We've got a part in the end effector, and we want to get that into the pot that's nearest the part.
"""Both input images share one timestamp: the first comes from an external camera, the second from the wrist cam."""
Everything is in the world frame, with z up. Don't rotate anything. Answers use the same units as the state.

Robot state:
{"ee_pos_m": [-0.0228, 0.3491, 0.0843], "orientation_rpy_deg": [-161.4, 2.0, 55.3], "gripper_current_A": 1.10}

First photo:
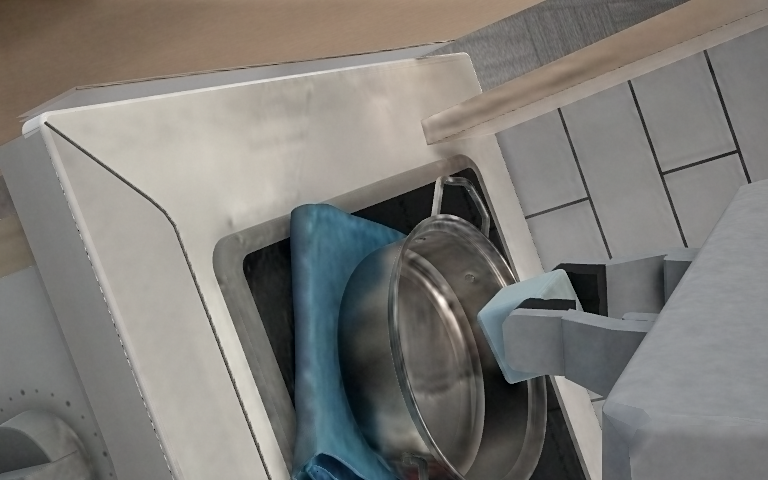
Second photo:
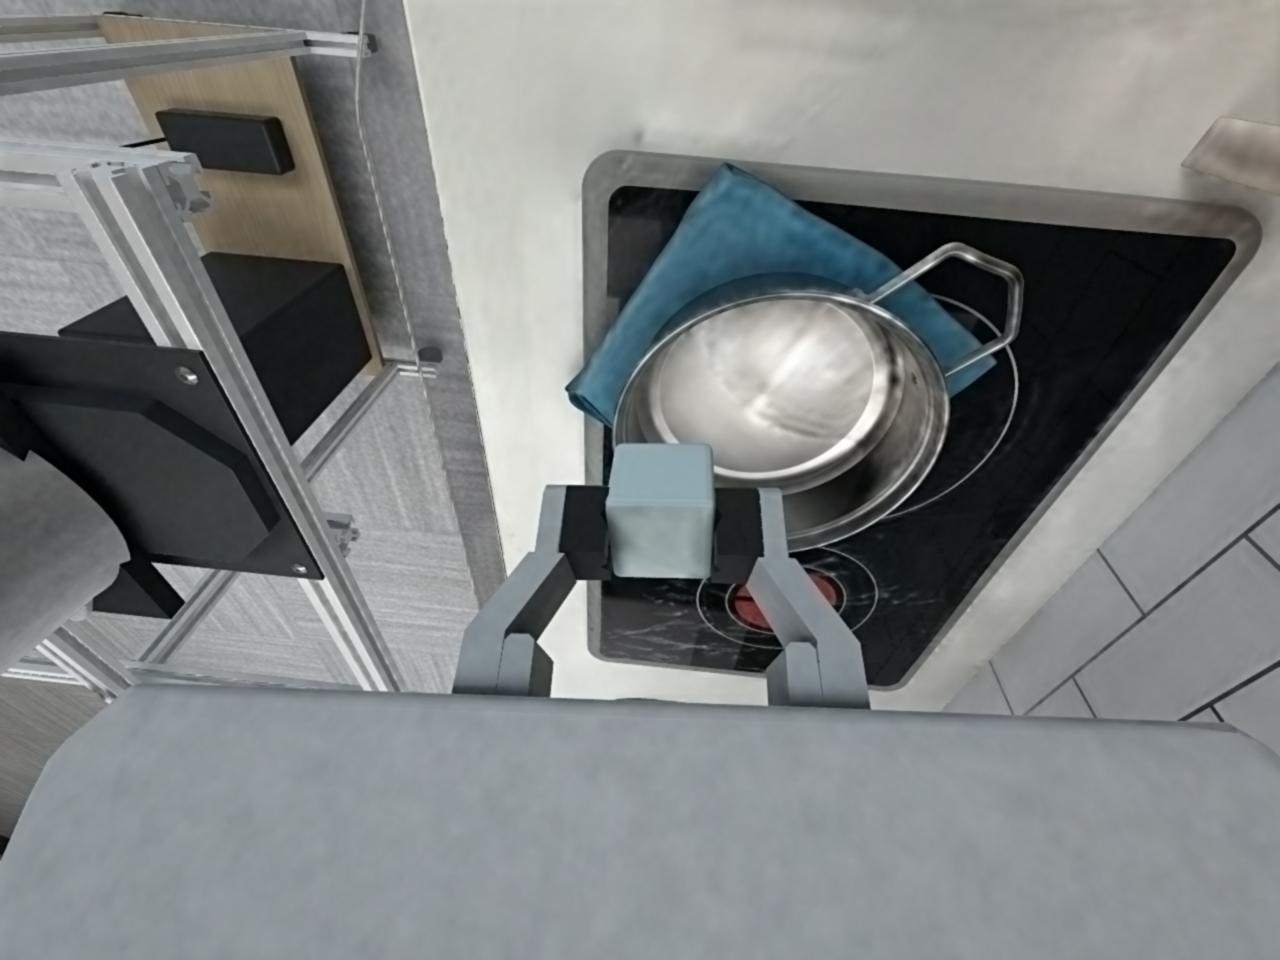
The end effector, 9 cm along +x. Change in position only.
[0.0900, 0.0000, 0.0000]

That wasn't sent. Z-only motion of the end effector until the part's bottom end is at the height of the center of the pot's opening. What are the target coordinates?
[-0.0228, 0.3491, 0.0549]

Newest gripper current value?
1.10 A
